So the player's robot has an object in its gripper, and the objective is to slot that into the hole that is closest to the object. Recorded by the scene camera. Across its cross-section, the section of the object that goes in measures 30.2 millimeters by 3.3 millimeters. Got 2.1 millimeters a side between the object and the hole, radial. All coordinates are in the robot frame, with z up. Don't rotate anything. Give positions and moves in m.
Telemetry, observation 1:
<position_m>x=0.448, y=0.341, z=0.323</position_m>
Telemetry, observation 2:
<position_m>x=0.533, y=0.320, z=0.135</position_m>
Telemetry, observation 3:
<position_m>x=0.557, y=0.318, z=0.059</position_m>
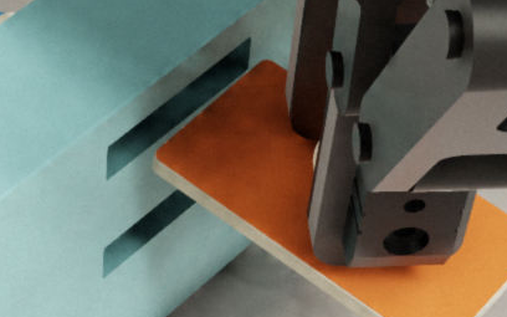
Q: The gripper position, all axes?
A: x=0.557, y=0.318, z=0.059

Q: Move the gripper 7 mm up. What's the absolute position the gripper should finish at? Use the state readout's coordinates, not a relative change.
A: x=0.557, y=0.318, z=0.066
